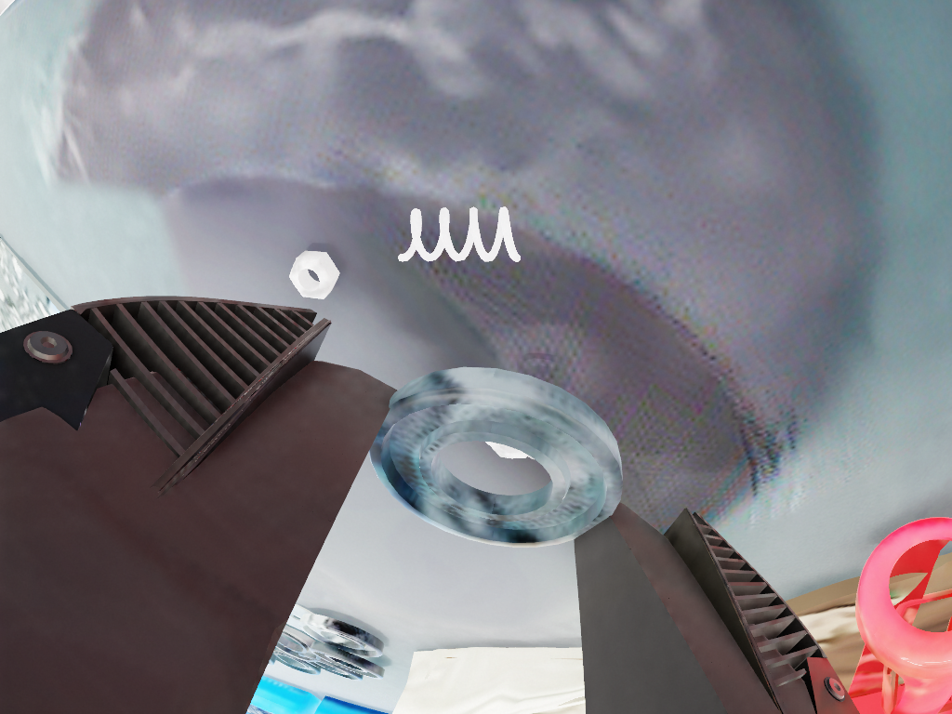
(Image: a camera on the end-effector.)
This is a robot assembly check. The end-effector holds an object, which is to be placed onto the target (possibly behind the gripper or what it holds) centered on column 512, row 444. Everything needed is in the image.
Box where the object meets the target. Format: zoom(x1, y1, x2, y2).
zoom(260, 210, 670, 620)
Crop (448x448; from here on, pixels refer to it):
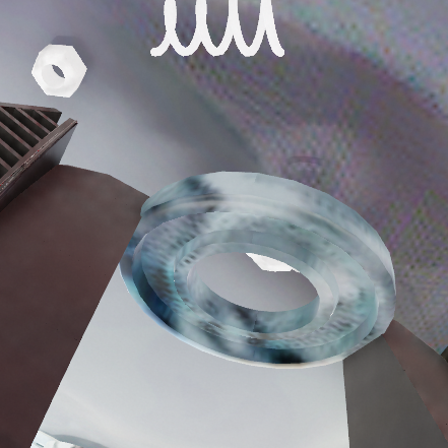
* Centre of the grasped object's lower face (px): (258, 274)
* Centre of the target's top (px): (275, 256)
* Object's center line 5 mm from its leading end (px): (252, 296)
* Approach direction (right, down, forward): [0.20, -0.57, 0.80]
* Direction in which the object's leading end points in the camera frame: [0.22, -0.63, 0.74]
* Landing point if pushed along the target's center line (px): (263, 252)
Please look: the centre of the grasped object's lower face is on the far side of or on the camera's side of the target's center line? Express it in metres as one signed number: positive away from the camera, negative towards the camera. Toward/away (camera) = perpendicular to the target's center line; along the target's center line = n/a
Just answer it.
-0.0003
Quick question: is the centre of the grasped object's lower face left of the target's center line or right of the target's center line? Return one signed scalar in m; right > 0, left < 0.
-0.0023
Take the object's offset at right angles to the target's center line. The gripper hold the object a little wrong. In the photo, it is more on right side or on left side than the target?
Left side
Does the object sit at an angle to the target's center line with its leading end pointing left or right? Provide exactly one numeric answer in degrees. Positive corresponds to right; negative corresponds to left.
+1
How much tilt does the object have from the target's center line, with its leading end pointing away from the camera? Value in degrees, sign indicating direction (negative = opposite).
-5
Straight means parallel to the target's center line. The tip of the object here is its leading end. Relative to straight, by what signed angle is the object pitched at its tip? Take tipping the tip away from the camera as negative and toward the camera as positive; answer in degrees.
+5°
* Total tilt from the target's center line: 5 degrees
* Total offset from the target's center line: 0.0023 m
